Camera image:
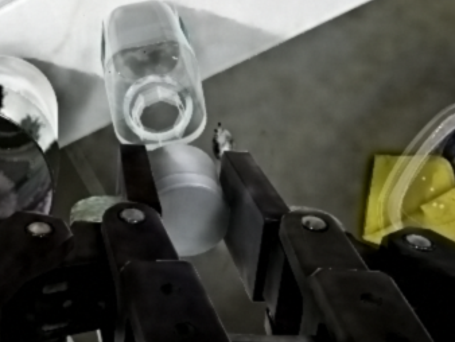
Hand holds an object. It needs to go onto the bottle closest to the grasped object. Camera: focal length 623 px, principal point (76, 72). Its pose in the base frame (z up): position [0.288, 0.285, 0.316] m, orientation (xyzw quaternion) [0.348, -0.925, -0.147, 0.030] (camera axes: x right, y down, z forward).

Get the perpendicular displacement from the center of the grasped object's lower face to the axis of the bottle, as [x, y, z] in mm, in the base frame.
[2.8, -1.3, 0.0]
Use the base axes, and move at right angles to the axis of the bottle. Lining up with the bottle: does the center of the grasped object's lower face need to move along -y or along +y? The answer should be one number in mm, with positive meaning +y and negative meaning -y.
-1
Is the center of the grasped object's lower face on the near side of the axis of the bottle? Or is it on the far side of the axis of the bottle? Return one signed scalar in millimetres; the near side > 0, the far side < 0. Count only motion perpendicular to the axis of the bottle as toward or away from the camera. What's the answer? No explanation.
-3
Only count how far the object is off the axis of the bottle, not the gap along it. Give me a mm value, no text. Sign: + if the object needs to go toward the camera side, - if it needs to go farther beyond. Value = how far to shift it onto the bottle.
3
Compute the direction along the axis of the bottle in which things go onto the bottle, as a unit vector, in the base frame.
[0.00, 0.00, -1.00]
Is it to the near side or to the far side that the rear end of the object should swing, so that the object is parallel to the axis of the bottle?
near side
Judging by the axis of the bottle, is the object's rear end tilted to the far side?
yes
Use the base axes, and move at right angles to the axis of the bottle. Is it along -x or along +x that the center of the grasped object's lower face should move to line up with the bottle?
+x
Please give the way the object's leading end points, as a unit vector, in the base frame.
[0.14, -0.09, -0.99]
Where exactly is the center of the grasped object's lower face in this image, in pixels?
(174, 178)
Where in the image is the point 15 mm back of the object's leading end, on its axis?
(182, 212)
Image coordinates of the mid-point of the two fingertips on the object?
(178, 178)
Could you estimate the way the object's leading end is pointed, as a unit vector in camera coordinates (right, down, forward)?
[0.00, -0.44, 0.90]
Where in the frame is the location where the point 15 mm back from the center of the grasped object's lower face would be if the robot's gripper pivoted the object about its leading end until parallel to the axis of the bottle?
(180, 204)
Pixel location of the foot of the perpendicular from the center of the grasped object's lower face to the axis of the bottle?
(170, 168)
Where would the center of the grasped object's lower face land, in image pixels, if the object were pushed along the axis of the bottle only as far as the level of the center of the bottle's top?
(164, 130)
